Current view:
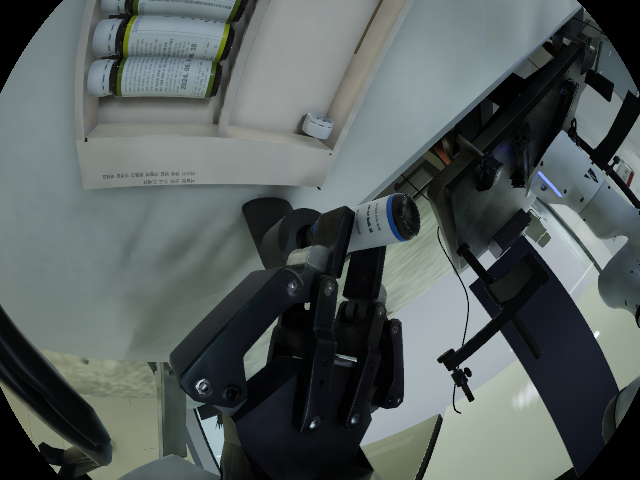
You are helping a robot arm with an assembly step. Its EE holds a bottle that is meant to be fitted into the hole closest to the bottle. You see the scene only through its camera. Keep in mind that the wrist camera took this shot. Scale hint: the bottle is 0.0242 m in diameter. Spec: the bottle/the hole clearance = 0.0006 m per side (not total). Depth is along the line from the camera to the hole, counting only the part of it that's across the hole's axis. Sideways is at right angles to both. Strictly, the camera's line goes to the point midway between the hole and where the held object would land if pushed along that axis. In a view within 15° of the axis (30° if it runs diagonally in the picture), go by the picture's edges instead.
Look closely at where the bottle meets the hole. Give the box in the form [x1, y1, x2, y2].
[270, 110, 460, 300]
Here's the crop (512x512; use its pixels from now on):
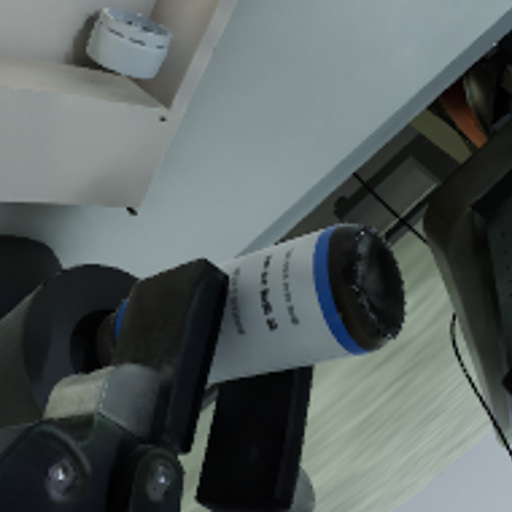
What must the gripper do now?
Tilt the bottle's back end 9° up in the image and 5° toward the camera, pivoting on its leading end. Shift the bottle 2 mm away from the camera. Then push it straight in.
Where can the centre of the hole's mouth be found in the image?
(113, 355)
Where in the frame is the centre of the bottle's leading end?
(124, 348)
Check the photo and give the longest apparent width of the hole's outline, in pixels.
98 px
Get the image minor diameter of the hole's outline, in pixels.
80 px
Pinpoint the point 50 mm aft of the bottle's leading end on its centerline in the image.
(291, 305)
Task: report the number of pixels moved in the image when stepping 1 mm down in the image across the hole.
3.9
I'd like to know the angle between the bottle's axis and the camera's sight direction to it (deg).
42°
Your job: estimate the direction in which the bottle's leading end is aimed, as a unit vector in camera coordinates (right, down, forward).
[-0.66, 0.17, 0.73]
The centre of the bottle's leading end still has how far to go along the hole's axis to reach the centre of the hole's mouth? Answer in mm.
9 mm
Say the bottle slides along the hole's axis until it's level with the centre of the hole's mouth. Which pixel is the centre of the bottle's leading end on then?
(107, 357)
